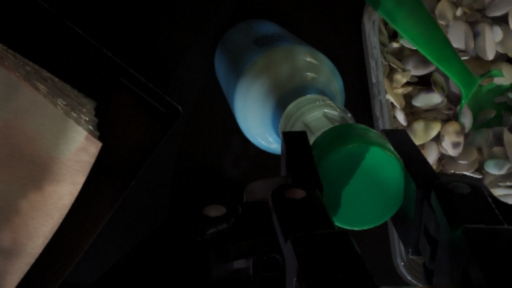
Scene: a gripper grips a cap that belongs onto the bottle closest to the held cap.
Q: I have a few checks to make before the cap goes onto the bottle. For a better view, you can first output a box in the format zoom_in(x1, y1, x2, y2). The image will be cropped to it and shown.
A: zoom_in(260, 60, 420, 220)
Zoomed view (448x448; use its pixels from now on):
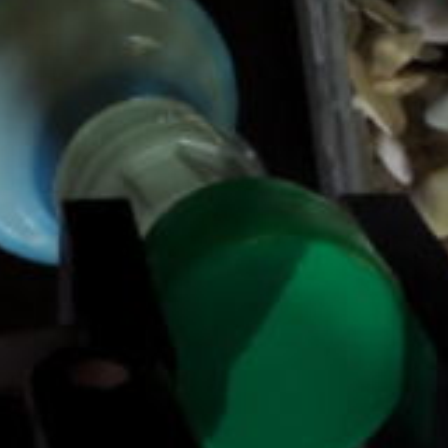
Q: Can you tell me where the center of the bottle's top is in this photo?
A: x=212, y=266
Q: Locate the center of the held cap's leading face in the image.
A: x=245, y=292
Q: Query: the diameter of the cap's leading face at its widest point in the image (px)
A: 243
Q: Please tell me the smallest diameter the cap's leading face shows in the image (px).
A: 224
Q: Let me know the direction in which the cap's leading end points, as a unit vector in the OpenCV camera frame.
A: [-0.03, -0.29, 0.96]
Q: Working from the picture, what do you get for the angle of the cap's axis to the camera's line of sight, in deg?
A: 22
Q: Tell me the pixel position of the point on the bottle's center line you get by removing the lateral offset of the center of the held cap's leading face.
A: x=247, y=308
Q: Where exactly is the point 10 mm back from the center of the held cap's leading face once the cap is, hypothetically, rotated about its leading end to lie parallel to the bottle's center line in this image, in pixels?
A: x=277, y=329
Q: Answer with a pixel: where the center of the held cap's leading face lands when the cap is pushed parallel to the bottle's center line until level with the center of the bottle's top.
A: x=210, y=251
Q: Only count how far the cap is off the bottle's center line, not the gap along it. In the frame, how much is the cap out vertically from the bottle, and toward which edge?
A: 1.8 mm, toward the top edge
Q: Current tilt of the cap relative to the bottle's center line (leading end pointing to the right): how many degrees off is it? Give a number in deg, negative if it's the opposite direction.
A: 7
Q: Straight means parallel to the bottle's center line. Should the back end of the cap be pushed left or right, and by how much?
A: Right, 7°
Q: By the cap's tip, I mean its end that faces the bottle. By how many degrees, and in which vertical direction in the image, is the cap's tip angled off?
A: 2° down
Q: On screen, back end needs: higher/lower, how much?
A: Lower, 2°
